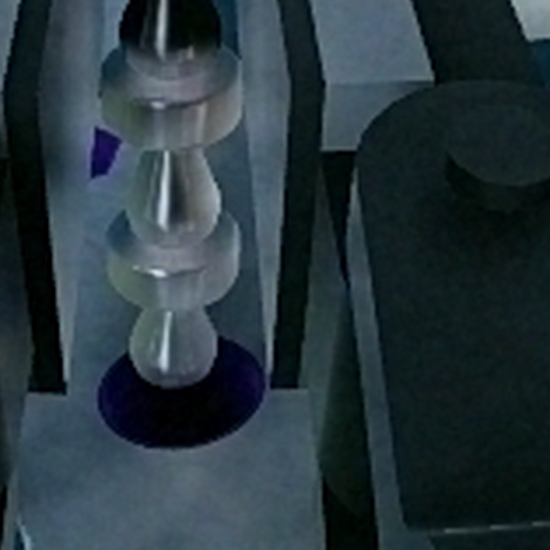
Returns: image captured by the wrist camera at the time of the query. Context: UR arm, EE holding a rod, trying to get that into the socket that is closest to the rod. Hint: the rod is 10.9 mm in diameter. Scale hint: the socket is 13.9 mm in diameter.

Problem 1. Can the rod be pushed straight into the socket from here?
No. Swing the rod's rear end 6° left, pivoting on its leading end. Then push it straight in.
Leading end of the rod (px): (173, 367)
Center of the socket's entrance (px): (180, 389)
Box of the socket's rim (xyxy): [103, 338, 258, 444]
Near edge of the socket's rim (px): (189, 443)
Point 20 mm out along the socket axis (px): (153, 214)
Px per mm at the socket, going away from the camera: 7.6
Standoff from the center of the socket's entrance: 2.3 mm
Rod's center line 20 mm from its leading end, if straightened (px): (144, 188)
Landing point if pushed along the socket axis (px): (176, 385)
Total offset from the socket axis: 0.7 mm
